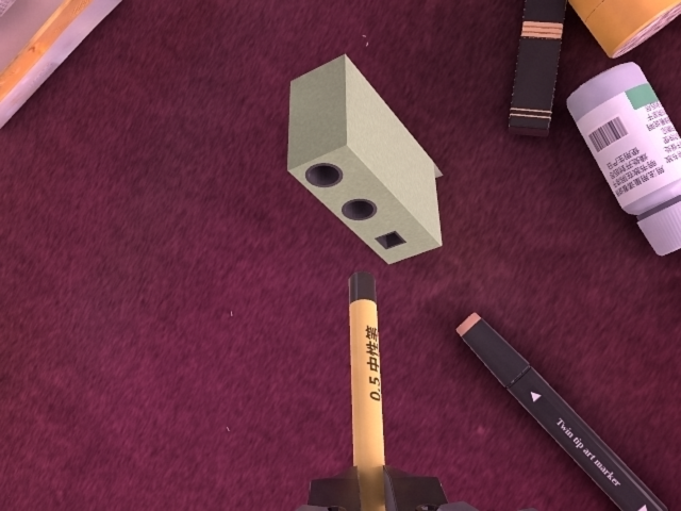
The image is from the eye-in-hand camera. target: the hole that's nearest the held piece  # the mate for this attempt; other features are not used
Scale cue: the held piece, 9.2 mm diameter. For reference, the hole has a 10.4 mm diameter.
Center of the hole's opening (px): [359, 209]
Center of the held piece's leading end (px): [361, 277]
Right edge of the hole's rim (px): [373, 209]
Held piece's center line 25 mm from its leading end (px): [364, 340]
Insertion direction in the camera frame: [-0.01, -0.83, 0.56]
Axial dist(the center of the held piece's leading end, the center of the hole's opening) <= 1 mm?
No
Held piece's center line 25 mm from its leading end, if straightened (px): [363, 341]
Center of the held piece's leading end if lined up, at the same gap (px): [361, 271]
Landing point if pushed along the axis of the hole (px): [359, 216]
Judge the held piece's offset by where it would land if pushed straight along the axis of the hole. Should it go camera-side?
Yes.
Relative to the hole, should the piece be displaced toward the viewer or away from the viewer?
Toward the viewer
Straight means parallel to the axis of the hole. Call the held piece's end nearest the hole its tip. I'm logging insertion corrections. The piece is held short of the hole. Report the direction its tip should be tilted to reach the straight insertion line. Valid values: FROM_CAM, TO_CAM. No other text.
TO_CAM
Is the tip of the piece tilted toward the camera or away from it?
away
